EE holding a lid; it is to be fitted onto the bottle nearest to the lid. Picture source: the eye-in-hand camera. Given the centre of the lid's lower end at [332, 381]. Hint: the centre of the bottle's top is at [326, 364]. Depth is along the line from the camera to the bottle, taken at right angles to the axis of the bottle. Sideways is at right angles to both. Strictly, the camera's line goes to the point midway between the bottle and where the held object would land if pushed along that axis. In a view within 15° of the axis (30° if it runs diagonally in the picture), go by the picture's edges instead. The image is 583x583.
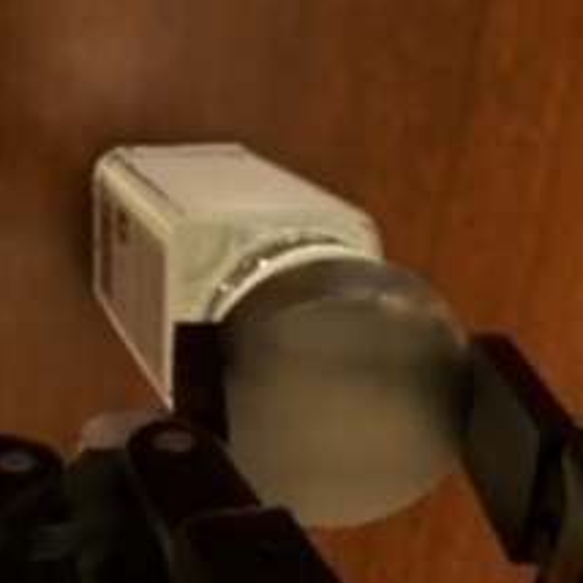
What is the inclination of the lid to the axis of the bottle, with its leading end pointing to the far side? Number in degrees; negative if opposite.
6

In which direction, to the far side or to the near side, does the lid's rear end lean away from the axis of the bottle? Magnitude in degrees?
Near side, 6°

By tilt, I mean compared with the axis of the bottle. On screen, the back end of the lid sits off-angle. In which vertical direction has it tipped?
Down

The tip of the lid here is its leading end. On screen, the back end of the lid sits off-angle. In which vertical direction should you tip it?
Up
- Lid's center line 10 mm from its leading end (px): [342, 411]
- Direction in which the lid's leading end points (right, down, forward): [-0.01, -0.36, 0.93]
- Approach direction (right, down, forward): [-0.25, -0.26, 0.93]
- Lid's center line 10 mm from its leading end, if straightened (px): [357, 404]
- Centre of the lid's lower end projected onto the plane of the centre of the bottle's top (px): [317, 367]
